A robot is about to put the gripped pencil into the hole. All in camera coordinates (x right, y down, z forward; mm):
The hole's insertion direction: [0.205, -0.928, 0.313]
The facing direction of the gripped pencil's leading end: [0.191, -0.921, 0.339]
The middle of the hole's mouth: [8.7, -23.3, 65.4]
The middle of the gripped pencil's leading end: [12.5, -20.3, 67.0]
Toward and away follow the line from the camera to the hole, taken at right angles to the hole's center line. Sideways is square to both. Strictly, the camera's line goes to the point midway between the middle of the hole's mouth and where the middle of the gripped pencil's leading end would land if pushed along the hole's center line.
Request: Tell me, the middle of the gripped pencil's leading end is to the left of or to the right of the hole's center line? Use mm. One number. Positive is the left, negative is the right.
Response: -4.2

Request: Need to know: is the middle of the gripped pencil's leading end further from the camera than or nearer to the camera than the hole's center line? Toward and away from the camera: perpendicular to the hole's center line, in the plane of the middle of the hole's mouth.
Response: further

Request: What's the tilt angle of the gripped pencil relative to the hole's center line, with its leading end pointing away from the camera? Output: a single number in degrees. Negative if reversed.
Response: 1

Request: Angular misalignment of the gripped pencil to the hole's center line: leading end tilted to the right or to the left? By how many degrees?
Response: left, 1°
